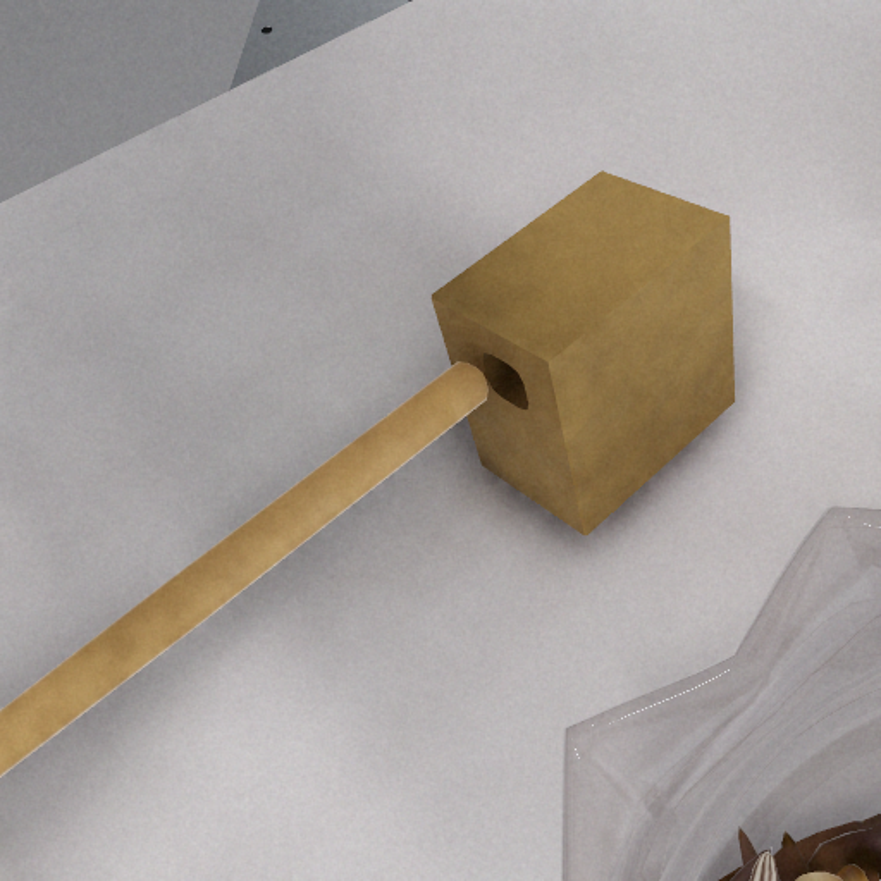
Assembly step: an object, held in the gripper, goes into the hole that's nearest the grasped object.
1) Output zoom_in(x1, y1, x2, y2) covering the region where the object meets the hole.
zoom_in(350, 300, 570, 520)
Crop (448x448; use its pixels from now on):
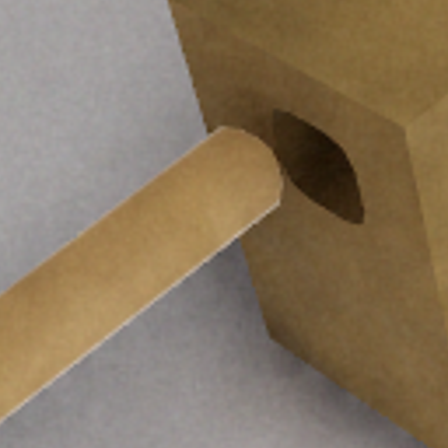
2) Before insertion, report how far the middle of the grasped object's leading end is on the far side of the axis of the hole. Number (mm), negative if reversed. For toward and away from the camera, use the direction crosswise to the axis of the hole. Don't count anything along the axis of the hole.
3.6
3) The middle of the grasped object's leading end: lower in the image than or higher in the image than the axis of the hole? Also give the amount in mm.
Higher, 3.6 mm
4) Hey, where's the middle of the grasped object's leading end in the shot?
x=258, y=158
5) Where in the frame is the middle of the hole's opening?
x=317, y=167
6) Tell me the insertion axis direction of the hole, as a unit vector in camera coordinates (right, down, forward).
[0.74, -0.59, 0.33]
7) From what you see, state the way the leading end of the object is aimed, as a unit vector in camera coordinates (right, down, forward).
[0.74, -0.58, 0.34]
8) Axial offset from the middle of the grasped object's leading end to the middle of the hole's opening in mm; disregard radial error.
2.2 mm
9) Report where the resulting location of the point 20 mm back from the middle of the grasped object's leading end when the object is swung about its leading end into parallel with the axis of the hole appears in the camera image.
x=79, y=298
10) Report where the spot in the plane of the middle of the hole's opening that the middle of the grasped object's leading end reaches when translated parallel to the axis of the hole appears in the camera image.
x=276, y=144
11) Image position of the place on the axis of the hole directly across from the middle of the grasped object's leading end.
x=298, y=182
